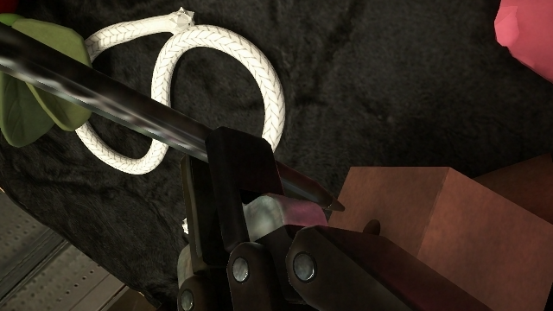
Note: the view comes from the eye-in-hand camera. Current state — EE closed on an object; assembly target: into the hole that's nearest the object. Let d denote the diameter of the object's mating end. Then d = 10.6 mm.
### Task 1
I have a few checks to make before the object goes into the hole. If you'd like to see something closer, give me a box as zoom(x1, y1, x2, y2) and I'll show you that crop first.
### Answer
zoom(220, 90, 420, 290)
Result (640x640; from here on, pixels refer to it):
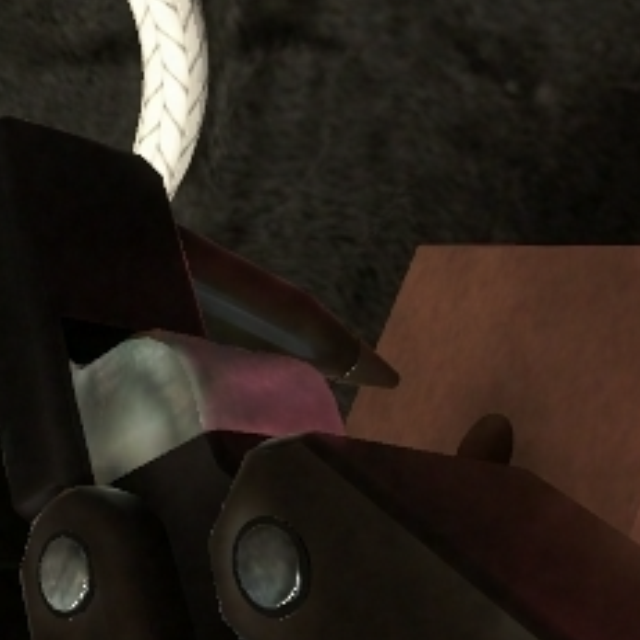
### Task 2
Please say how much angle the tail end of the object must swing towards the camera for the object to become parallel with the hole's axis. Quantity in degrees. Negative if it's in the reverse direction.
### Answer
-18
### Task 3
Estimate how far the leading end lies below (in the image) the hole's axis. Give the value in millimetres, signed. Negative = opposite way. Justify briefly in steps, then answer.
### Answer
Leading end at (393, 380), hole at (482, 457)
Gap along the axis ≈ 15.7 mm
Pushed straight in, it lands at (496, 429)
Its miss has a component of 31.3 px up in the image
Scale that way ≈ 7.94 px/mm
Offset = 31.3 / 7.94 = 3.9 mm
So: -3.9
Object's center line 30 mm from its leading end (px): (216, 296)
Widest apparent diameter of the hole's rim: 96 px
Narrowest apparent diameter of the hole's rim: 53 px
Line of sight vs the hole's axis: 58°
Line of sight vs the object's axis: 44°
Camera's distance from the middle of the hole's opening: 16.8 cm
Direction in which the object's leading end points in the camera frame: [0.74, 0.38, 0.56]
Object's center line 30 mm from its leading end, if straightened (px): (182, 279)
